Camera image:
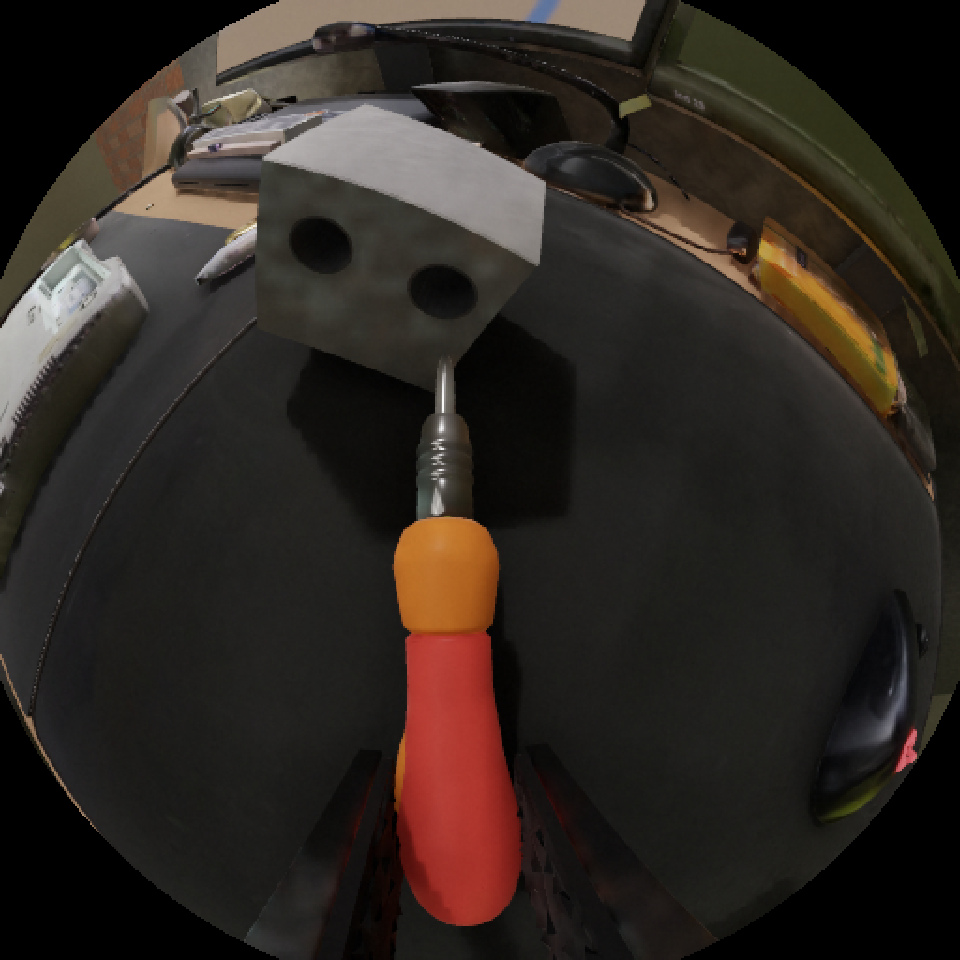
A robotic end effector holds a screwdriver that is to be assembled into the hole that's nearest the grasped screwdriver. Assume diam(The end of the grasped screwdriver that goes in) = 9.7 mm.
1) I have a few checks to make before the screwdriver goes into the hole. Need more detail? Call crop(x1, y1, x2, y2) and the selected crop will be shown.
crop(290, 210, 650, 570)
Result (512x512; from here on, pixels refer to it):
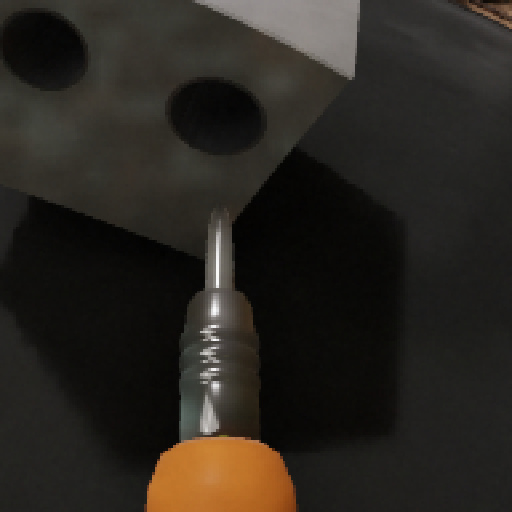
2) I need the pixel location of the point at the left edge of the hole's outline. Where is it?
x=170, y=105
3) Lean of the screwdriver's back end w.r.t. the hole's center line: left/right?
right
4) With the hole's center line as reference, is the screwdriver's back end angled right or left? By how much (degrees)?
right, 11°
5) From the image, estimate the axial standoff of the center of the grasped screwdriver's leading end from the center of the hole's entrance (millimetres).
11 mm
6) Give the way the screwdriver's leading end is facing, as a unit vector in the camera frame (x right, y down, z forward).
[-0.04, -0.94, 0.34]
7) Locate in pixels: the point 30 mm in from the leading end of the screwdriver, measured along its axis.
x=219, y=406
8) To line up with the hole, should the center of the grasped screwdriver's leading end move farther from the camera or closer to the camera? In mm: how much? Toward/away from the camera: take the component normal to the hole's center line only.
closer, 6 mm
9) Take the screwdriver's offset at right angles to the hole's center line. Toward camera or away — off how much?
6 mm away from the camera.
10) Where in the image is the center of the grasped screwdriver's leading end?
x=220, y=205
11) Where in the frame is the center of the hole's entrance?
x=215, y=118
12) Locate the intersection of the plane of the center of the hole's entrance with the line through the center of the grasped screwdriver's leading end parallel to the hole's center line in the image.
x=235, y=156
